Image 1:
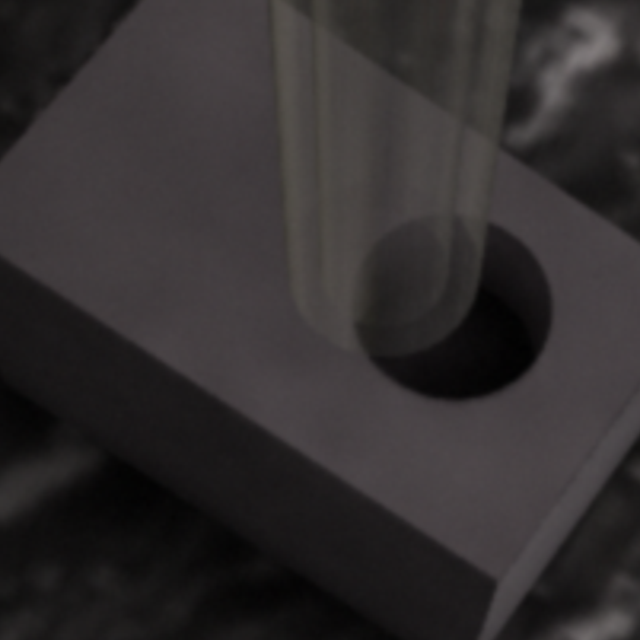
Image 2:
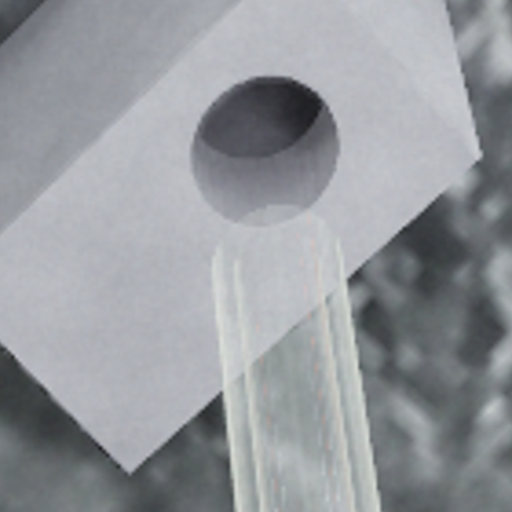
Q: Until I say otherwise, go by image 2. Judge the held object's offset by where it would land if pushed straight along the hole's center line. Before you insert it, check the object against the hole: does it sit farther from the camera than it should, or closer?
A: Farther
